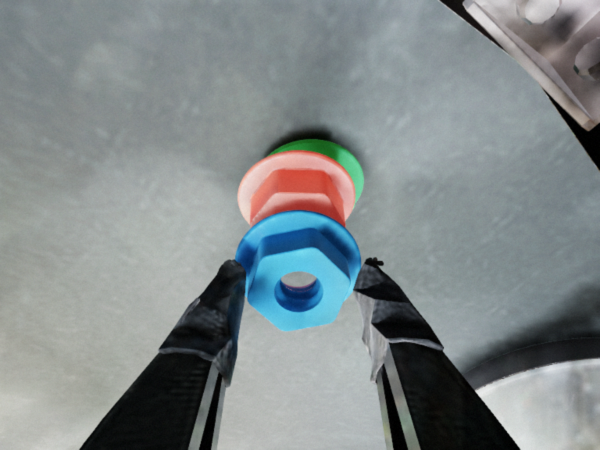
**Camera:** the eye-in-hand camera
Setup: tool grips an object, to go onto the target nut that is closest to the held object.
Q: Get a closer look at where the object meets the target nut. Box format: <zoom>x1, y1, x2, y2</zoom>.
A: <zoom>240, 170, 450, 380</zoom>
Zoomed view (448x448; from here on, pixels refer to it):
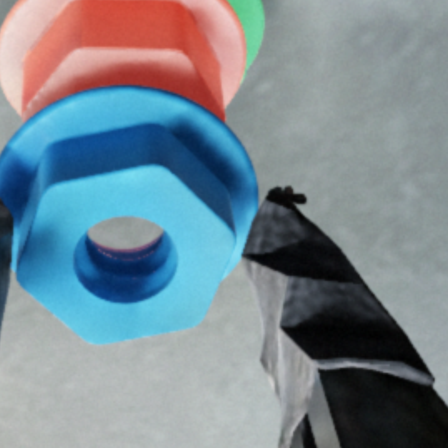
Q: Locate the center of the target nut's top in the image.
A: [124, 121]
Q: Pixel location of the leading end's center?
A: [123, 202]
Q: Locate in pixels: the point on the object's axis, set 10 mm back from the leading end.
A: [125, 247]
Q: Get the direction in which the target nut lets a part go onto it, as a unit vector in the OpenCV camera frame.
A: [-0.04, -0.70, 0.71]
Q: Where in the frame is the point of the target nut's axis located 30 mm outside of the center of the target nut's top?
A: [133, 312]
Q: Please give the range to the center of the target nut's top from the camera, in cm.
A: 14.8 cm
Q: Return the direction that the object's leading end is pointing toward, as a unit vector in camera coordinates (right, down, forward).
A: [-0.02, -0.47, 0.88]
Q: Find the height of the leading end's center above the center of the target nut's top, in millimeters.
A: 8.7 mm
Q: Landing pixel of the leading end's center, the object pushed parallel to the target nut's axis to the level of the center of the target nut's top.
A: [121, 153]
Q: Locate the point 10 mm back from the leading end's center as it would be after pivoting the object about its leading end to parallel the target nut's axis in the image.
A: [126, 264]
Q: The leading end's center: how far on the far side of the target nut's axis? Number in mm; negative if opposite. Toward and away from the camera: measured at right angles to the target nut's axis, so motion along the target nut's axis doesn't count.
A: 5.9
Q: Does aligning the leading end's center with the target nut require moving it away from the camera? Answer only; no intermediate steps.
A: No
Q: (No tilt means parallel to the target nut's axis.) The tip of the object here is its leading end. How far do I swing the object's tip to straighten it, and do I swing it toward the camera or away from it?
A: 17°, toward the camera
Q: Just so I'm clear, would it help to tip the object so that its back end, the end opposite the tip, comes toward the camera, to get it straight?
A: No
